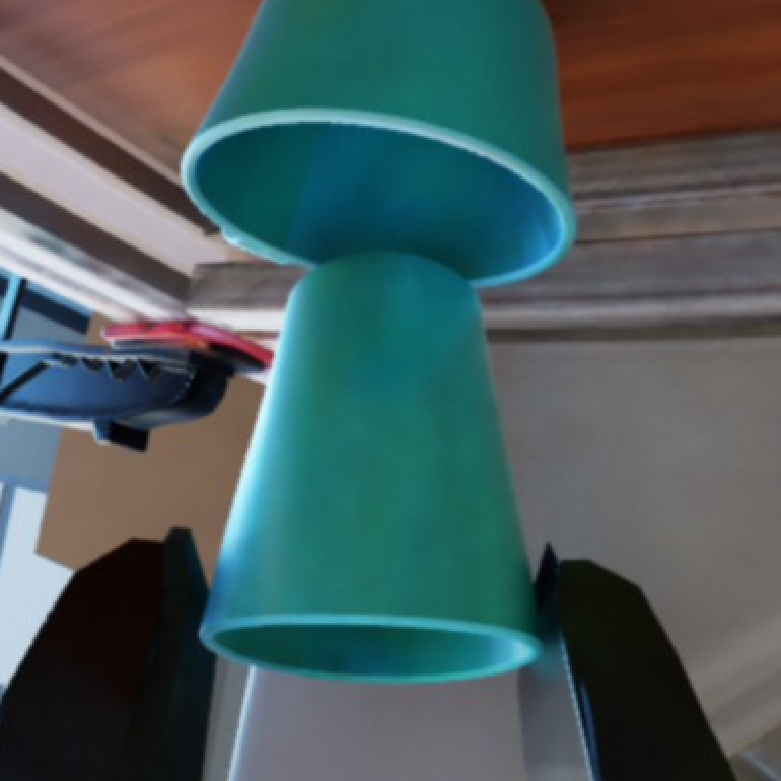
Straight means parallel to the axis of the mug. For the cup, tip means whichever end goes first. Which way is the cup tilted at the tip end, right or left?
Left
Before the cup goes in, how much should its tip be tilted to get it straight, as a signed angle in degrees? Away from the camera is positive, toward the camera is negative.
-20°
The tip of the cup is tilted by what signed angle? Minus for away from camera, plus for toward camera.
-20°
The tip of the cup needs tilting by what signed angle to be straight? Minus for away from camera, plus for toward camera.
+20°
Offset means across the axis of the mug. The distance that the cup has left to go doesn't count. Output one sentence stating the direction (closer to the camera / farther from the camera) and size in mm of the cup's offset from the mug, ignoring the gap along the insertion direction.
The cup is 11.2 mm farther from the camera.
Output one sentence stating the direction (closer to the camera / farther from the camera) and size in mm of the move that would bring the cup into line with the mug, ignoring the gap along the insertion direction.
Move it 11.2 mm closer to the camera.
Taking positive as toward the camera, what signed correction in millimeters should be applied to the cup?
+11.2 mm
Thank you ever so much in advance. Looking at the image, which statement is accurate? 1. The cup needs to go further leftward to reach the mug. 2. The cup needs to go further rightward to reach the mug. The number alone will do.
1
